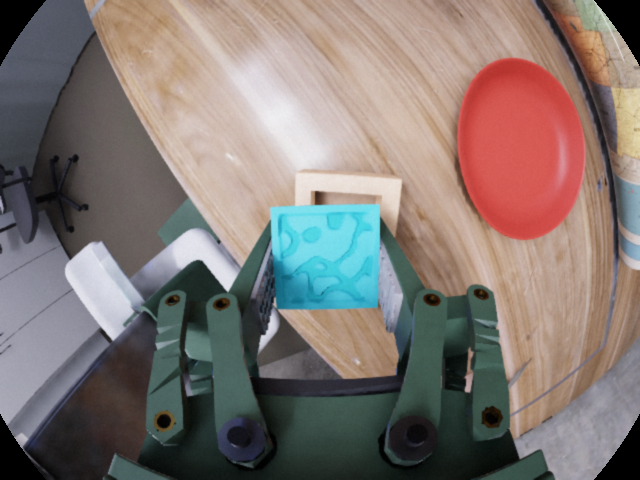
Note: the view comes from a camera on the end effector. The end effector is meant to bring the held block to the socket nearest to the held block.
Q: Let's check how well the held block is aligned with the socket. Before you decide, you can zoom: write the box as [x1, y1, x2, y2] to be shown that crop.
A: [230, 150, 410, 330]
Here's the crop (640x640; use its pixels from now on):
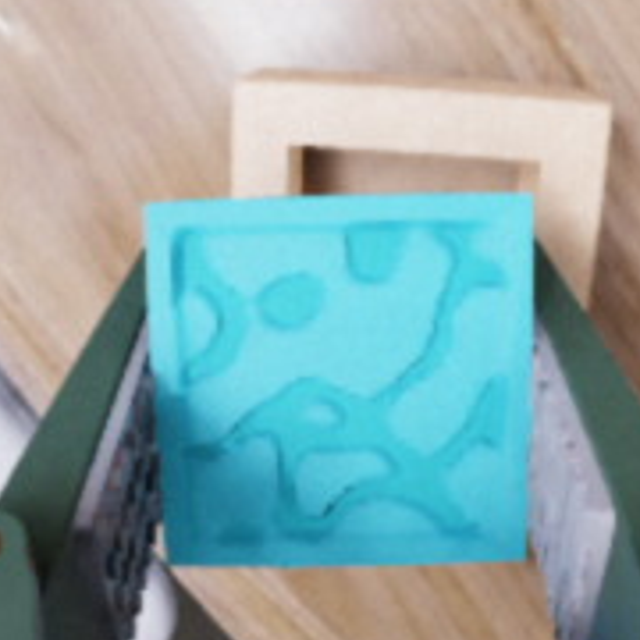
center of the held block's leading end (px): (341, 330)
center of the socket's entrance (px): (406, 274)
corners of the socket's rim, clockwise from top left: (287, 144), (541, 161), (514, 394), (281, 378)
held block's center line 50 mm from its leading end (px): (342, 389)
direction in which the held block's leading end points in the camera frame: [0.02, -0.14, 0.99]
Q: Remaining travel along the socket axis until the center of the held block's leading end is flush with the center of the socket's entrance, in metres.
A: Hard to tell at this size: roughly 0.0250 to 0.0450 m. A closer look would help.
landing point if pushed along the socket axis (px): (350, 284)
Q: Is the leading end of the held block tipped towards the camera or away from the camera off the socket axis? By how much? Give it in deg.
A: away, 12.1°
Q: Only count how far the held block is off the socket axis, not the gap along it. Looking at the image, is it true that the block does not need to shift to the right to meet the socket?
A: No
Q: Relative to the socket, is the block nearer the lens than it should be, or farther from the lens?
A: Farther
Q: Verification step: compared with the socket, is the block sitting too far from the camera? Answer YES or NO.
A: YES
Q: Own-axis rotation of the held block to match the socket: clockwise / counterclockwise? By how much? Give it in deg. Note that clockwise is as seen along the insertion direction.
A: clockwise, 4.3°
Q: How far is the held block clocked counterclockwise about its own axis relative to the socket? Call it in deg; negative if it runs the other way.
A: 4.3
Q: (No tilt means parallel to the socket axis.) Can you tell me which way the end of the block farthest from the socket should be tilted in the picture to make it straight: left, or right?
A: Left
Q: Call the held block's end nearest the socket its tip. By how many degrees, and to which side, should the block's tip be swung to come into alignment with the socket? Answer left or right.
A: 2.9 degrees, right
